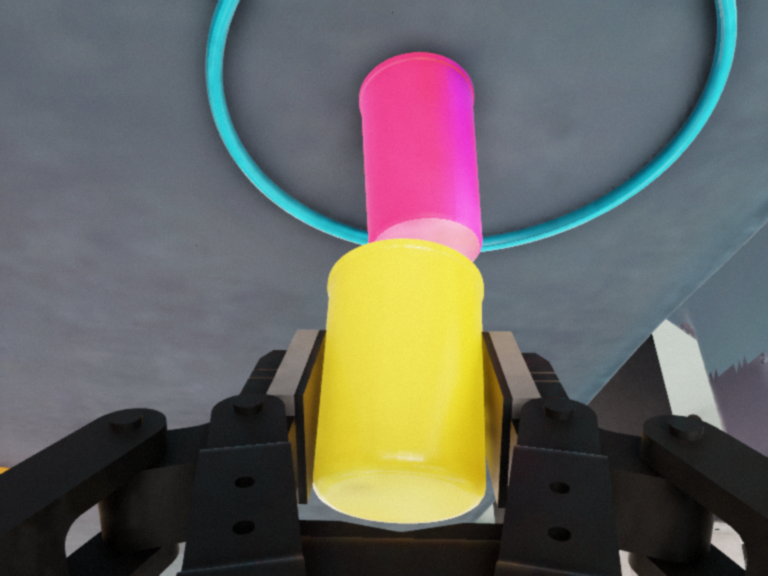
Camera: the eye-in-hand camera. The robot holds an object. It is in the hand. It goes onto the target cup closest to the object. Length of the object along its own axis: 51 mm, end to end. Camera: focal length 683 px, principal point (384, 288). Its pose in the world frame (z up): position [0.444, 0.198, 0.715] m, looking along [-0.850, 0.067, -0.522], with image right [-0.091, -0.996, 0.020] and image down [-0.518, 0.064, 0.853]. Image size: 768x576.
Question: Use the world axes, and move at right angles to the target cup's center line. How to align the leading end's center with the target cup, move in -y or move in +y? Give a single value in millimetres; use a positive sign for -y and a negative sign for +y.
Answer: 5
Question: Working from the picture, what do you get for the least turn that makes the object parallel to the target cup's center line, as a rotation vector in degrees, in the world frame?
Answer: [3, -5, 0]
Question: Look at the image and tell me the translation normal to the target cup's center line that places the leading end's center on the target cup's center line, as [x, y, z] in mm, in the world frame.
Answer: [-0.5, -5.5, 0.0]
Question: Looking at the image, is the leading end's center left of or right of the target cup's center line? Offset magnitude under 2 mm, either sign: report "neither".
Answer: Left
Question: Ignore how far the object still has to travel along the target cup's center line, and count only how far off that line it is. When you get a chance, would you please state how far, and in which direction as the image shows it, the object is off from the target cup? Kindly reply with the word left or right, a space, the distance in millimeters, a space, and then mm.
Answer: left 5 mm
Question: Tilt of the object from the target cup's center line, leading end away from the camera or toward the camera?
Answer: Away
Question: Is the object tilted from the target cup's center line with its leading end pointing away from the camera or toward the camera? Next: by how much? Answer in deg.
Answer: Away, 5°
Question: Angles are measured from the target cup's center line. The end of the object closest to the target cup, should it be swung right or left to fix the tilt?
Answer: It should be swung left.
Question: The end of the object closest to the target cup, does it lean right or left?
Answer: It leans right.
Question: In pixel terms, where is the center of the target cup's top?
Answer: (426, 253)
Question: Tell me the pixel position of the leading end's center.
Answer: (405, 288)
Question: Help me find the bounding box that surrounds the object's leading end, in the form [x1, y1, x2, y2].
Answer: [328, 238, 483, 329]
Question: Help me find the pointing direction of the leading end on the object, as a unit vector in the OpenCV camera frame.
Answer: [0.05, -0.81, 0.59]
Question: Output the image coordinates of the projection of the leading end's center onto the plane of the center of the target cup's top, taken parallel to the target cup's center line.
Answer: (403, 253)
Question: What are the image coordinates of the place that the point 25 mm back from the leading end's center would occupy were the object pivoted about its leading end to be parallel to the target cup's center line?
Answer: (409, 384)
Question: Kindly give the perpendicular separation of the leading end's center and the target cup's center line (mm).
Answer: 5 mm
